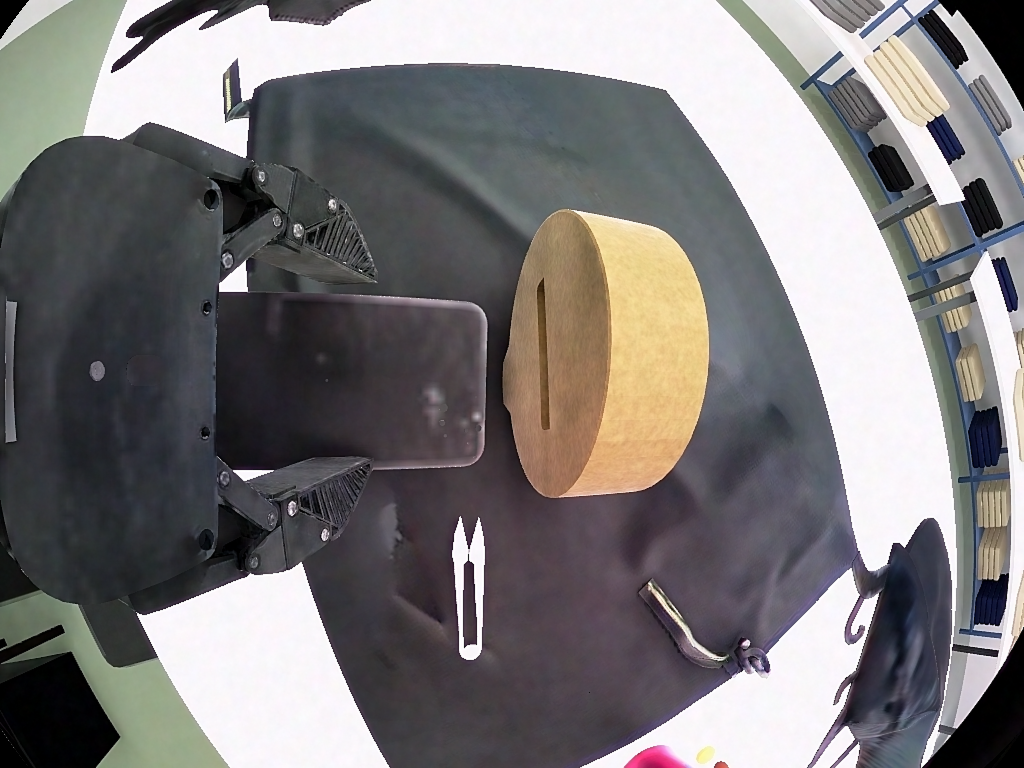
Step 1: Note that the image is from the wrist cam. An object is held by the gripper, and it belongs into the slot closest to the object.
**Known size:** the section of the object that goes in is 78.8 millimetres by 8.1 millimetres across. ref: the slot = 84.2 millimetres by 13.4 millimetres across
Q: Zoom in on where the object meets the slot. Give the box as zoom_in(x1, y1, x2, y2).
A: zoom_in(130, 50, 670, 590)
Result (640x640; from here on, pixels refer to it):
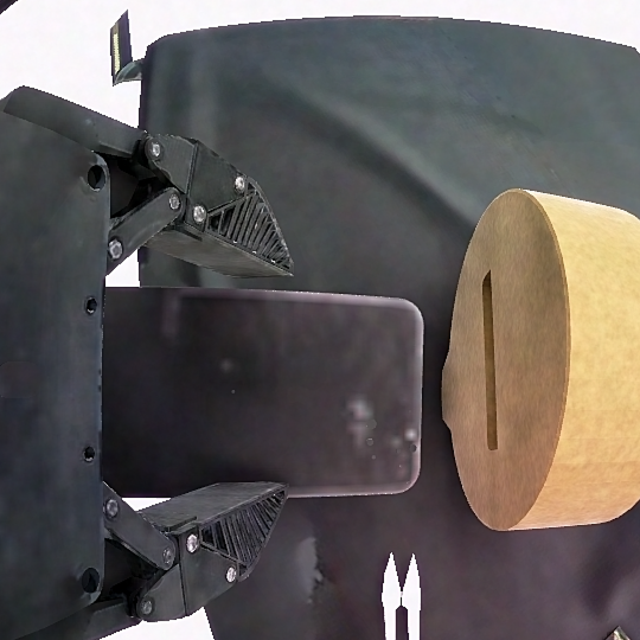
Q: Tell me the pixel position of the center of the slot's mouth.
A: [489, 358]
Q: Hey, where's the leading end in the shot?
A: [418, 396]
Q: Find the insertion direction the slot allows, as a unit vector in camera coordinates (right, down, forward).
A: [0.97, 0.03, 0.26]
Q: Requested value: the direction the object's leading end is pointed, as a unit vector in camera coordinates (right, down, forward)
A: [0.92, 0.01, 0.39]
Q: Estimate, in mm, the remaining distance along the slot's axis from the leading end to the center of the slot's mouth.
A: 35.2 mm
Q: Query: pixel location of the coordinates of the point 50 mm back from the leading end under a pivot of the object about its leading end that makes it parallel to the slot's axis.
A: [296, 393]
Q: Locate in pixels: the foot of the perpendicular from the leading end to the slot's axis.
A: [413, 354]
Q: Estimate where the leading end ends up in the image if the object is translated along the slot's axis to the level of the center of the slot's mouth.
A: [499, 398]
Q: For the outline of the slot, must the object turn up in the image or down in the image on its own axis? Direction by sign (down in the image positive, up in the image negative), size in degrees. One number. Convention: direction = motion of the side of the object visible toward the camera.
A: -12
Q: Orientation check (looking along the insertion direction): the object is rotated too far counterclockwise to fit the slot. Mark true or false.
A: False
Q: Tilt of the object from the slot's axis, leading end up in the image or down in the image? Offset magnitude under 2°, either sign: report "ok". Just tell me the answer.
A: ok
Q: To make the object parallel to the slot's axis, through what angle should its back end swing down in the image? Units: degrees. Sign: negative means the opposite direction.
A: 0
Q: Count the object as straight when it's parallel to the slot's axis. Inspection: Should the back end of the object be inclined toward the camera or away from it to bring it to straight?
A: The back end should be inclined 8° away from the camera.
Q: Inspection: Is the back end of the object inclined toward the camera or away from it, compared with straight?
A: The back end is inclined 8° toward the camera.
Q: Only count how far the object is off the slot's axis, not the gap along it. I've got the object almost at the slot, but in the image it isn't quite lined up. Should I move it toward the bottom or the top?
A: top
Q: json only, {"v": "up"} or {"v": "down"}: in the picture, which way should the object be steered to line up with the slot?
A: {"v": "up"}
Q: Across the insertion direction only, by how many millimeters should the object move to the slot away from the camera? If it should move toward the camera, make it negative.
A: +15.7 mm
